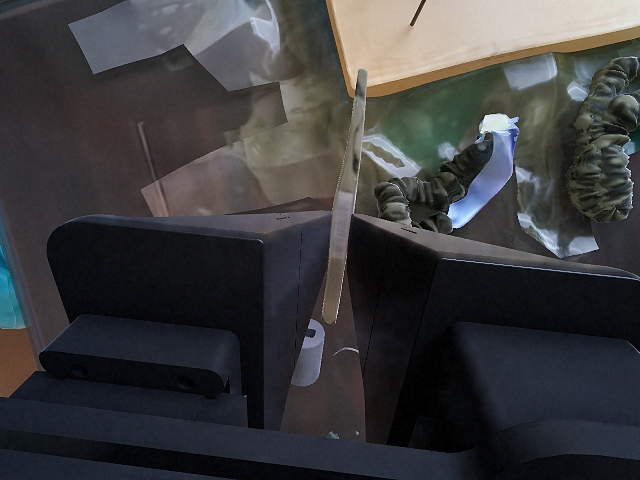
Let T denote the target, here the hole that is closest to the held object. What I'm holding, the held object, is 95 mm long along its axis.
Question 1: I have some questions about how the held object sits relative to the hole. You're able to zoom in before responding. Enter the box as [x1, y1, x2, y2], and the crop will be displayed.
[270, 280, 380, 390]
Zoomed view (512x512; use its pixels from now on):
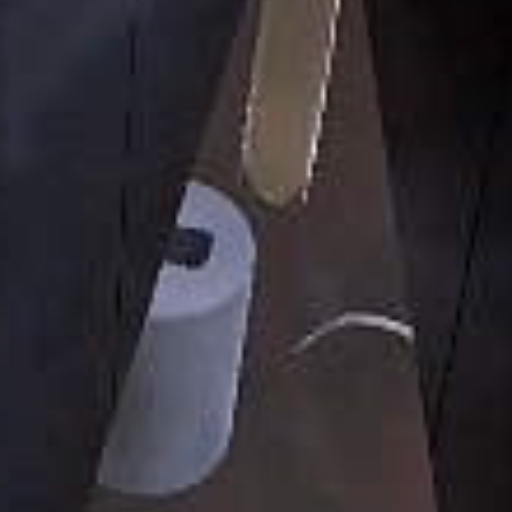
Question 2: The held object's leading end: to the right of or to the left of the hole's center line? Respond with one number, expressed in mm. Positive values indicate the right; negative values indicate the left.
9
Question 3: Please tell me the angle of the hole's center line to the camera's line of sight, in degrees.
41.4°
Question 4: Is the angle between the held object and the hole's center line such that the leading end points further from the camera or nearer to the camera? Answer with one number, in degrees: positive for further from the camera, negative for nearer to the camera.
0.1
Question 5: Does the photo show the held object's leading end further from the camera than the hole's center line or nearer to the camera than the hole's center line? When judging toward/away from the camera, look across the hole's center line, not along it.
nearer
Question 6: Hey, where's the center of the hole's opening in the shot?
(164, 242)
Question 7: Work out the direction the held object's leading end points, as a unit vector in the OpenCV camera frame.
[-0.08, 0.83, 0.55]
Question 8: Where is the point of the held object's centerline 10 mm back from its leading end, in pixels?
(284, 121)
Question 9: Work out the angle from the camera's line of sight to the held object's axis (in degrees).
43.0°
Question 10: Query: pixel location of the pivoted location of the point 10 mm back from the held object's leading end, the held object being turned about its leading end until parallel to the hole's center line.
(284, 121)
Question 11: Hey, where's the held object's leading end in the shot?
(272, 202)
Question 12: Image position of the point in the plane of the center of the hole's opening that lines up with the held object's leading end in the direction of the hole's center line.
(262, 273)
